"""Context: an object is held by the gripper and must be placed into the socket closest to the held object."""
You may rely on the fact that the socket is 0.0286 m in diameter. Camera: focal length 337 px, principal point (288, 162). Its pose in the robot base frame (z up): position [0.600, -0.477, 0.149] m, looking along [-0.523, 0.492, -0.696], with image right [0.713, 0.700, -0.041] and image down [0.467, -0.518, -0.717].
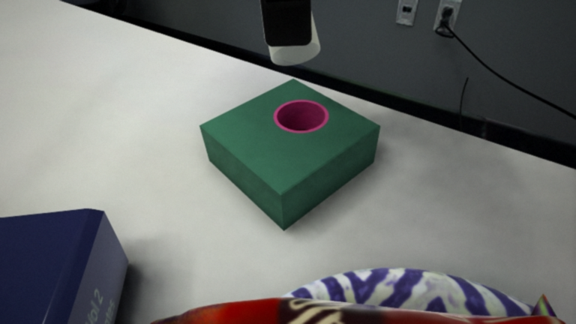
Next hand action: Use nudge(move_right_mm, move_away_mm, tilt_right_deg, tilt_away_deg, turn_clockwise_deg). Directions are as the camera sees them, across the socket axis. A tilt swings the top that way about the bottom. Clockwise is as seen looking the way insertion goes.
nudge(2.3, -6.4, 11, -2, 0)

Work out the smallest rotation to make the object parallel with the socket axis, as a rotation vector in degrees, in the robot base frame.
[-6, 9, 0]

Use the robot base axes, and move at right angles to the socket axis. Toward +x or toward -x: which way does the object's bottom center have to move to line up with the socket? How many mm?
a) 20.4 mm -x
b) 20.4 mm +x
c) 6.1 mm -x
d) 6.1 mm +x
d

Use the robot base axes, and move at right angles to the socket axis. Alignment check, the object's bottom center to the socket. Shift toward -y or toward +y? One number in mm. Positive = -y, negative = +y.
+3.0

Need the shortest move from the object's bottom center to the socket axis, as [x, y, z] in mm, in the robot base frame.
[6.1, -3.0, 0.0]

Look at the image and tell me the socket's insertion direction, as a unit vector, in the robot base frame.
[0.00, 0.00, -1.00]
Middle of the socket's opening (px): (301, 115)
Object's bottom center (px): (295, 53)
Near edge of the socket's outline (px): (301, 130)
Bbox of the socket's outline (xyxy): [277, 101, 325, 130]
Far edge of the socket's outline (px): (300, 101)
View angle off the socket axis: 54°
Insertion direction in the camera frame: [0.04, 0.72, 0.70]
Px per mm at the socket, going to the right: 1.7
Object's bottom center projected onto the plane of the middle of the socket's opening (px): (297, 109)
